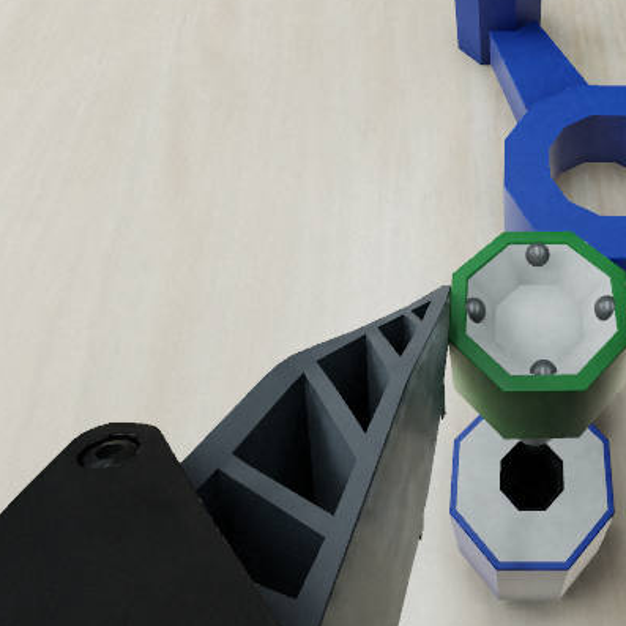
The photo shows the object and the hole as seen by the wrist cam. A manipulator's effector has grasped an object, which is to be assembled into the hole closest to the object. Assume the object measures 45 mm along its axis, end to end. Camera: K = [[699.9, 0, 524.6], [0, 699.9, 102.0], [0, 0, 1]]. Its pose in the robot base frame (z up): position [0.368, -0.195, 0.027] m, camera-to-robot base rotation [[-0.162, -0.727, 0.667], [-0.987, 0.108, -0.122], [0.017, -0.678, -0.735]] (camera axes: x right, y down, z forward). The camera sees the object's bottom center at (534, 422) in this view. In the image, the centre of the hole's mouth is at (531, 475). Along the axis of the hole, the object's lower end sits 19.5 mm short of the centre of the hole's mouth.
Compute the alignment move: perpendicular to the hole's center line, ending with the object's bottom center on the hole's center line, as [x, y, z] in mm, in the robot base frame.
[-4.9, 1.0, 0.0]
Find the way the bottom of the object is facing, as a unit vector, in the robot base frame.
[-0.09, 0.01, -1.00]
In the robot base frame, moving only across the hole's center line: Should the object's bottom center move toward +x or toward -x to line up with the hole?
-x
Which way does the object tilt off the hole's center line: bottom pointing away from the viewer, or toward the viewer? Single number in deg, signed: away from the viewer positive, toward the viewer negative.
-5
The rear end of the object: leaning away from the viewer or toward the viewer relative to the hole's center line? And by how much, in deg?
Away, 5 degrees
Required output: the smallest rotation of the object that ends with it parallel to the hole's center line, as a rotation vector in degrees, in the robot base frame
[-1, -5, 0]
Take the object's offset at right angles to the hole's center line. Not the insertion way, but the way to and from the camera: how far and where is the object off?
5 mm too far from the camera
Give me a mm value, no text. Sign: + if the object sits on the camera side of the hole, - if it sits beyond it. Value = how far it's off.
-5
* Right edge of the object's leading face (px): (559, 424)
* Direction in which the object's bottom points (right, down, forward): [-0.01, 0.74, 0.67]
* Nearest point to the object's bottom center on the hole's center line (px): (533, 447)
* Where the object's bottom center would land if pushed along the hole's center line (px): (532, 451)
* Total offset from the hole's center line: 5 mm
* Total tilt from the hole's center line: 5 degrees
